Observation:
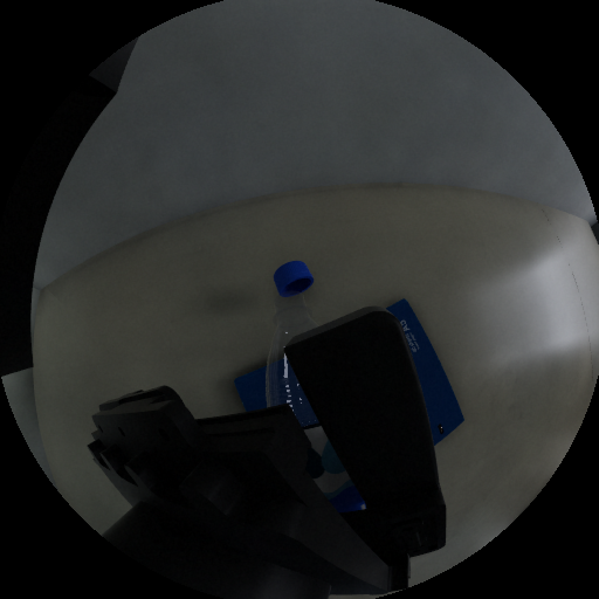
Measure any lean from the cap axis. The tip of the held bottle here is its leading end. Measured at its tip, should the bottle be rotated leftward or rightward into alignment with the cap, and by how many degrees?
Leftward, 8°

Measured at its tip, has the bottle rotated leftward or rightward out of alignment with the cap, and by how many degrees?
Rightward, 8°

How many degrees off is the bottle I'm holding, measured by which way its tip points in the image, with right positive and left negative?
8°

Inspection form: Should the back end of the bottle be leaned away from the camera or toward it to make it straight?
The back end should be leaned 13° away from the camera.

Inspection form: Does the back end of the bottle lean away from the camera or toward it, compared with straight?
The back end leans 13° toward the camera.

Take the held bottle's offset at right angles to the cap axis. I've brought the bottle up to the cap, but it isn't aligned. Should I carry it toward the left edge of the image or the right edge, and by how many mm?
The right edge, 10.5 mm
